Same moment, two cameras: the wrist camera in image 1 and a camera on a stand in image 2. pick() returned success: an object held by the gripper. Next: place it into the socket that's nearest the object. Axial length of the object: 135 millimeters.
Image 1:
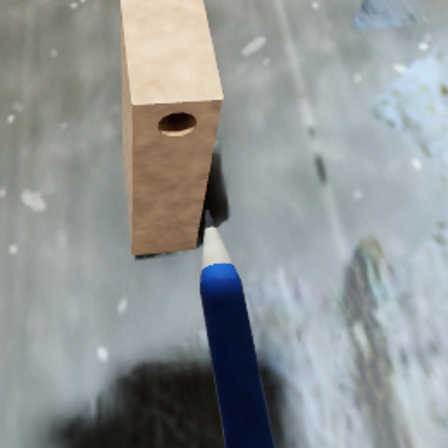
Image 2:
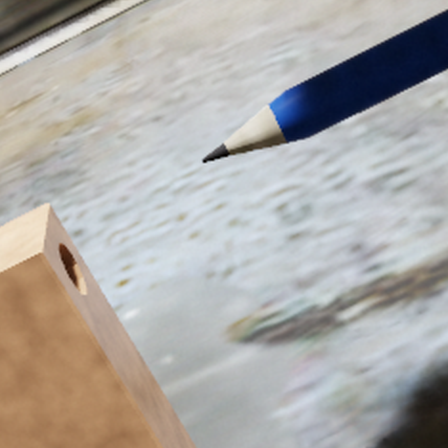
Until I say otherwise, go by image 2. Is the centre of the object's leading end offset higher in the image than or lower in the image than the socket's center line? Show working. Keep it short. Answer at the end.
Leading end at (202, 161), socket at (72, 268)
Gap along the axis ≈ 24.1 mm
Pushed straight in, it lands at (56, 234)
Its miss has a component of 38.0 px toward the top of the picture
Scale that way ≈ 6.79 px/mm
Offset = 38.0 / 6.79 = 5.6 mm
Answer: higher
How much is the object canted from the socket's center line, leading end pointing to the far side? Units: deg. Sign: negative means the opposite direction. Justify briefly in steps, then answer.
If it were straight, the object would be seen about 86° from end-on
It's seen about 87° from end-on
Its tail end leans 87 - 86 = 1° to the far side, so its leading end points to the near side
Answer: -1
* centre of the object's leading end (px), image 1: (206, 210)
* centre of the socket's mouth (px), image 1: (177, 124)
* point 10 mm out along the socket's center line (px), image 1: (183, 163)
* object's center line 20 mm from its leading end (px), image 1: (225, 313)
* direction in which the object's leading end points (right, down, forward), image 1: [-0.15, -0.82, 0.55]
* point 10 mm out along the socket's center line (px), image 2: (132, 239)
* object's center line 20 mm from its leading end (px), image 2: (328, 98)
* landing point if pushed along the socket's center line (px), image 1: (189, 109)
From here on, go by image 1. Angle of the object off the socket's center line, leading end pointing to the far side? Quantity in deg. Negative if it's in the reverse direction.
-1
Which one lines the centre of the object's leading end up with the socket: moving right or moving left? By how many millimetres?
3.1 mm left
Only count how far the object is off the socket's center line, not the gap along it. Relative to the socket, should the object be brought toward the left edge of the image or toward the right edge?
It should be brought toward the left edge.
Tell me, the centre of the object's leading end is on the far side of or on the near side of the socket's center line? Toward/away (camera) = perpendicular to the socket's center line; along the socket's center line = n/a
near side
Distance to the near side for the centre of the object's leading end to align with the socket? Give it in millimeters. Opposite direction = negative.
-4.7
